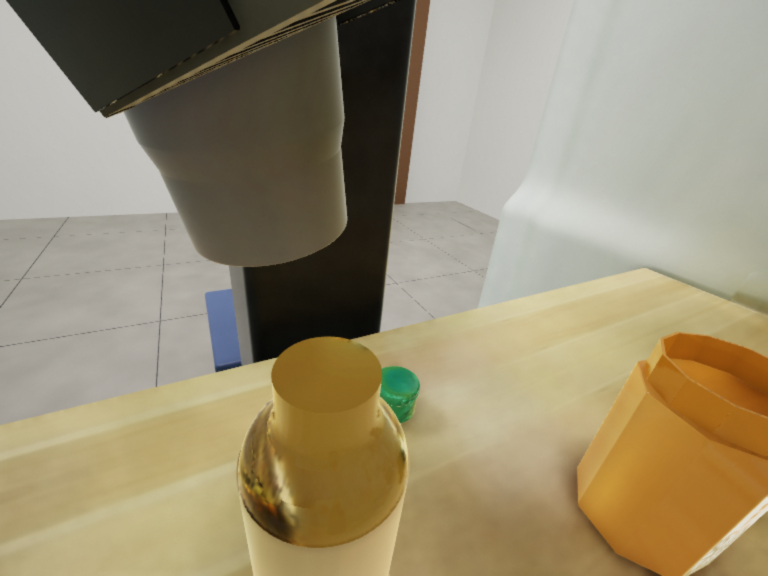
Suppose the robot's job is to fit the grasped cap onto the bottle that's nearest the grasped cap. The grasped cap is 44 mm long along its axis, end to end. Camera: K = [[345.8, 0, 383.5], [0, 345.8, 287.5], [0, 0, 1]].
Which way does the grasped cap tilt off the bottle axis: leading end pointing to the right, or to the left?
right

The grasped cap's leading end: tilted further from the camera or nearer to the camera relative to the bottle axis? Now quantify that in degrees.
further, 7°
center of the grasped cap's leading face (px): [273, 226]
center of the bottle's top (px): [327, 369]
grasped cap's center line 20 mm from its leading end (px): [243, 100]
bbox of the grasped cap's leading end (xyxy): [193, 196, 347, 268]
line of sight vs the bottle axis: 48°
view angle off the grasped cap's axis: 65°
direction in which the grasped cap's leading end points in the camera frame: [0.03, 0.79, 0.61]
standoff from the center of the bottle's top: 33.3 mm
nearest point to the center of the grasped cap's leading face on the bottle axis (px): [331, 230]
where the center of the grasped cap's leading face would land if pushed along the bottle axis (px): [281, 368]
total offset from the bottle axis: 10.2 mm
